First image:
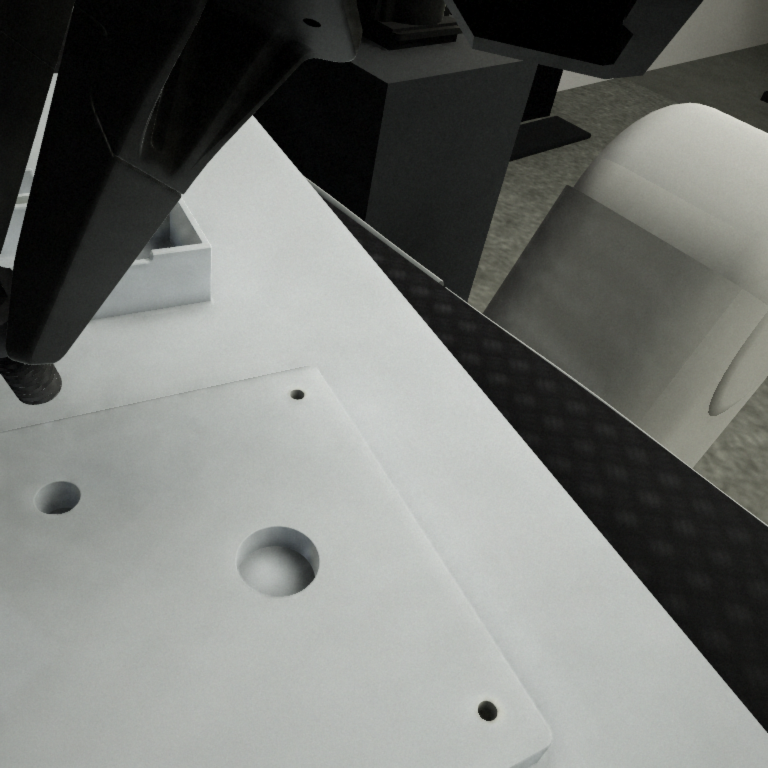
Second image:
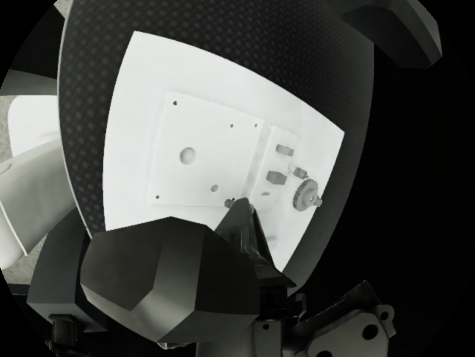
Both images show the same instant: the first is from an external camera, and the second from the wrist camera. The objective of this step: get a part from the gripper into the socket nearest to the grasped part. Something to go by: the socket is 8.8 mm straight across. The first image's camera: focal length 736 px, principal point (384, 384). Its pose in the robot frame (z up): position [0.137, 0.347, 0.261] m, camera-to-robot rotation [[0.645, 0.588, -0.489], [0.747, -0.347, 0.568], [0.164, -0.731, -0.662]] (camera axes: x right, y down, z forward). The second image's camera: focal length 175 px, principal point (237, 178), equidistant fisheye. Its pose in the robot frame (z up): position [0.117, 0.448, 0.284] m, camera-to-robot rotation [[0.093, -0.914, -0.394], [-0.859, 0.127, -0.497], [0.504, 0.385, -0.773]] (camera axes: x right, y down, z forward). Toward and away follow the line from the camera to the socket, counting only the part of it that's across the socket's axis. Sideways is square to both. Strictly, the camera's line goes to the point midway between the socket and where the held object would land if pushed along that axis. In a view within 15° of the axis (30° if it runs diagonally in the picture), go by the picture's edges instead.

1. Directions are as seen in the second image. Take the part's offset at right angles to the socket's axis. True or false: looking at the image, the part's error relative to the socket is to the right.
False

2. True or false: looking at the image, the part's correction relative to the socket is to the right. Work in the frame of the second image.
True

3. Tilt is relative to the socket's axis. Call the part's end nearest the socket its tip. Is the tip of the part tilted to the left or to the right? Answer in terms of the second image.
The tip is tilted to the left.

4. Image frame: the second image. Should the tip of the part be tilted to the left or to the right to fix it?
The tip should be tilted to the right.
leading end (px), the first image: (39, 387)
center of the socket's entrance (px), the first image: (57, 497)
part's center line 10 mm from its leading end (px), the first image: (21, 358)
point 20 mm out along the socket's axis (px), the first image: (44, 432)
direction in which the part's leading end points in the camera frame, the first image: [-0.09, 0.50, 0.86]
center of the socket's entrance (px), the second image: (214, 188)
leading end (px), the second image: (227, 203)
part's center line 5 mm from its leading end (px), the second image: (231, 204)
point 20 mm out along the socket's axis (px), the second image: (222, 197)
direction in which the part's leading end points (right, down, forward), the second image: [-0.71, -0.16, 0.68]
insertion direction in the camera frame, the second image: [-0.50, -0.38, 0.77]
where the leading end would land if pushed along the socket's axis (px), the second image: (214, 188)
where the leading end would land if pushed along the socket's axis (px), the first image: (60, 494)

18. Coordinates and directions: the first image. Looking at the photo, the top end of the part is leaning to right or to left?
left

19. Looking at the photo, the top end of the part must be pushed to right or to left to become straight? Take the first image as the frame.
right
